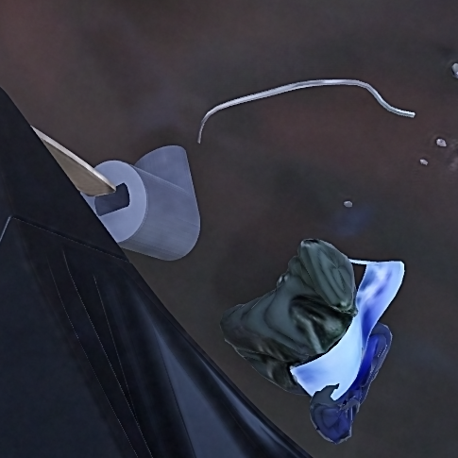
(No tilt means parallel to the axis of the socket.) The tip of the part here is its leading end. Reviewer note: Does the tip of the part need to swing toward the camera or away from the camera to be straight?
The tip needs to swing 5° away from the camera.

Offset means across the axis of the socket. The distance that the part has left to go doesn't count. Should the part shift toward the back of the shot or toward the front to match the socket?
Toward the back

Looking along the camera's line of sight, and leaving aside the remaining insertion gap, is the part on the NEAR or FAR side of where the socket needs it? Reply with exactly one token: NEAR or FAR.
NEAR

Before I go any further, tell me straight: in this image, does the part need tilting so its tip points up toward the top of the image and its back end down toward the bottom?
Yes

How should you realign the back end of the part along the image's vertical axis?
Tilt it down
